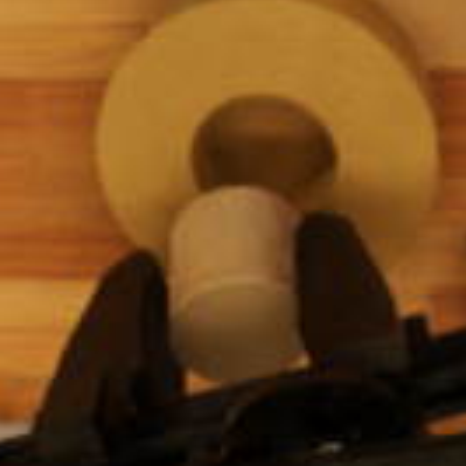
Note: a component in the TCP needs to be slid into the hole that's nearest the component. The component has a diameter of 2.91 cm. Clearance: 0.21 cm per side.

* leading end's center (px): (238, 236)
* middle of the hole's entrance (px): (263, 163)
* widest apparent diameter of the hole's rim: 149 px
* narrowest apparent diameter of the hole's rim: 133 px
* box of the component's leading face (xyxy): [172, 184, 303, 285]
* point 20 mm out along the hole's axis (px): (250, 205)
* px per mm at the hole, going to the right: 4.5
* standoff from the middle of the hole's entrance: 8.4 mm
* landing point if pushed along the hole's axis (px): (244, 218)
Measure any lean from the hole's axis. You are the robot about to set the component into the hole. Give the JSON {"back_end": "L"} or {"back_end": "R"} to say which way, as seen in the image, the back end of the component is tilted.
{"back_end": "R"}
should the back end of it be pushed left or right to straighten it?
left
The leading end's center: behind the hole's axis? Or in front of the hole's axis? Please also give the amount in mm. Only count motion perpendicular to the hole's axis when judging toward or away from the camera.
behind, 14.9 mm
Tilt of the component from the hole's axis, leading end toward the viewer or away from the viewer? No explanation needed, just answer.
toward
